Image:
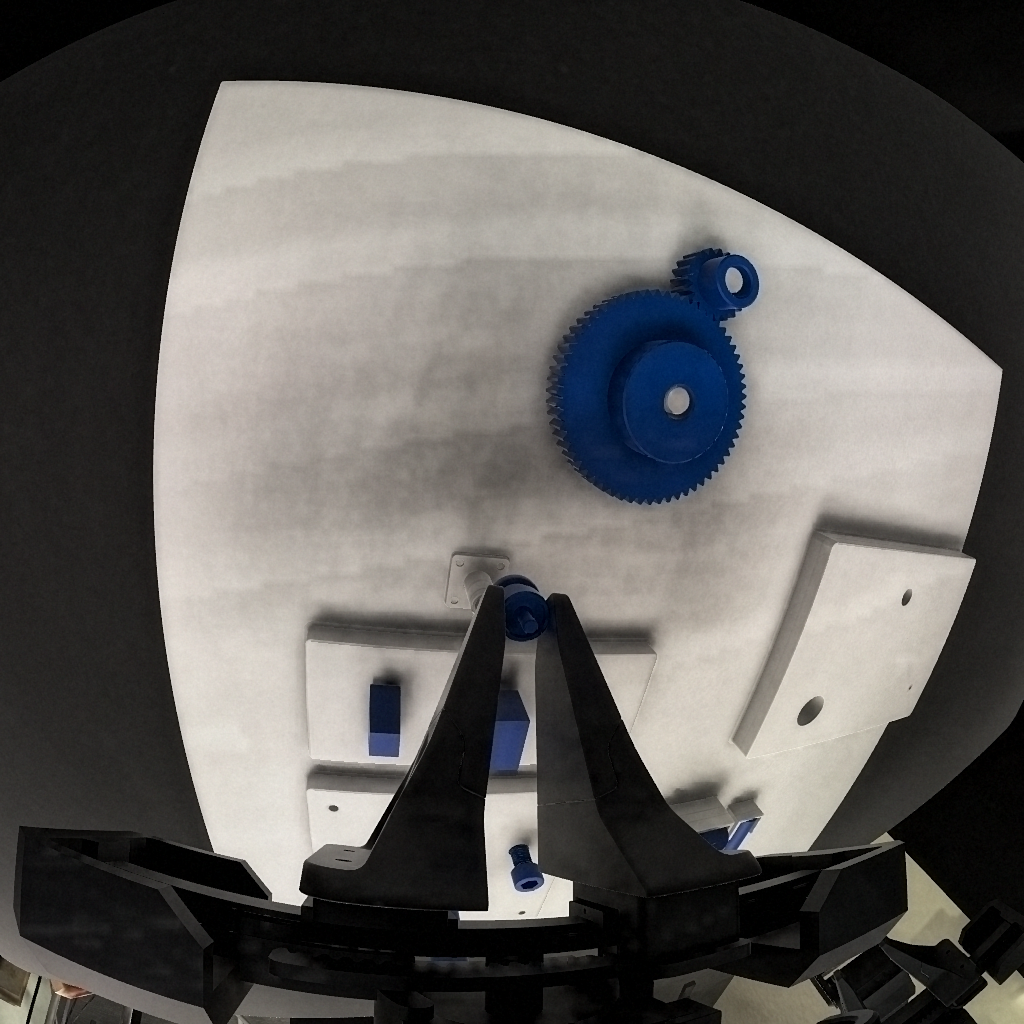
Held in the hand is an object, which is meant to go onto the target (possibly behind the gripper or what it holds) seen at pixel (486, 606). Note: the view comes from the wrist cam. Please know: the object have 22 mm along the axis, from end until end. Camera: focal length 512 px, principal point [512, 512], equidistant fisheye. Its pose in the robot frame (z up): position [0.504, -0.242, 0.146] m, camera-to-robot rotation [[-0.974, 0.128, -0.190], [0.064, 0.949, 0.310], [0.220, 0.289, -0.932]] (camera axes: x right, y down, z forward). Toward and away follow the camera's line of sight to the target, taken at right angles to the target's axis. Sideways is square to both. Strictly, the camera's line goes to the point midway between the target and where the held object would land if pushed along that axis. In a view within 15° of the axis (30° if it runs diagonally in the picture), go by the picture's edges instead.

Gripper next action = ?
Tilt the object's rear end 9° away from the viewer, pivoting on its leading end. Move the object 7.4 mm to the left and 0.5 mm away from the viewer. Then push it straight on.

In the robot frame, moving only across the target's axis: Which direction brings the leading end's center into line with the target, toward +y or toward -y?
+y

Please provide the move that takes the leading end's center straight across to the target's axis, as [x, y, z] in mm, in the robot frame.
[6.9, 2.6, 0.0]

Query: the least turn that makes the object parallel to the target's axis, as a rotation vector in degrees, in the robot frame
[-9, -1, 0]

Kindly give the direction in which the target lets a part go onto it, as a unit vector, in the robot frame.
[0.00, 0.00, -1.00]
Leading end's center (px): [512, 599]
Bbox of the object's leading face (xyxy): [486, 574, 538, 624]
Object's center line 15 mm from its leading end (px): [524, 617]
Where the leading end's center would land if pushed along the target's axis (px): [510, 594]
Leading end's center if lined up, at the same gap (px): [488, 612]
